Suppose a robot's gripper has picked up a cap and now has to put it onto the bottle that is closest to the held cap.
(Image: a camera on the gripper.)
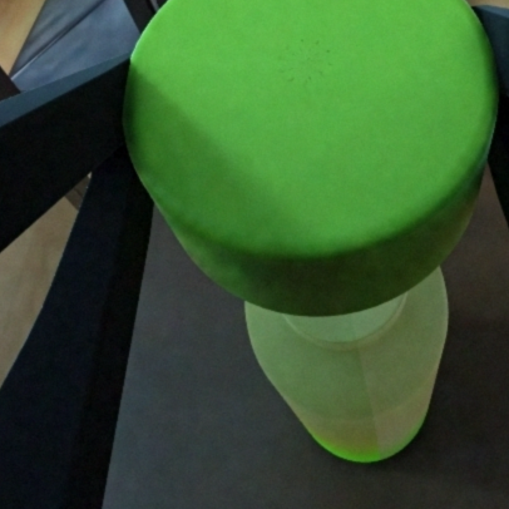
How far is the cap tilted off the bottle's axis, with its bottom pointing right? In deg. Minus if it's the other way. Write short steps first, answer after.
Bottom at (318, 146)
20 mm back along its center line: (306, 70)
If it were straight, that would be at (305, 77)
The difference has a component of 0.9 px right
At about 7.68 px/mm, that's 0.9 / 7.68 = 0.1 mm
Its top leans asin(0.1 / 20) = 0° that way
Final answer: 0
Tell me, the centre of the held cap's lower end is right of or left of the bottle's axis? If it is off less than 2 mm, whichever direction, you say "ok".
Right
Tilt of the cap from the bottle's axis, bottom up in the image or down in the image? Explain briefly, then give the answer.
Bottom at (318, 146)
20 mm back along its center line: (306, 70)
If it were straight, that would be at (305, 77)
The difference has a component of 6.3 px up in the image
At about 6.61 px/mm, that's 6.3 / 6.61 = 1.0 mm
Its top leans asin(1.0 / 20) = 3° that way, so its bottom points down in the image
Final answer: Down
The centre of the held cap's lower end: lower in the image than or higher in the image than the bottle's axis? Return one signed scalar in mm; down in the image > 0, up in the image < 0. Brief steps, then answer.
Bottom at (318, 146), bottle at (337, 263)
Gap along the axis ≈ 106.4 mm
Pushed straight on, it lands at (351, 315)
Its miss has a component of 52.1 px down in the image
Scale that way ≈ 3.76 px/mm
Offset = 52.1 / 3.76 = 13.9 mm
Final answer: +13.9
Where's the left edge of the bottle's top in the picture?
(268, 265)
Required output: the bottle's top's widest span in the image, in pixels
149
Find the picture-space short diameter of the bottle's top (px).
140
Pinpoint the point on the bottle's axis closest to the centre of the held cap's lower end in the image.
(298, 69)
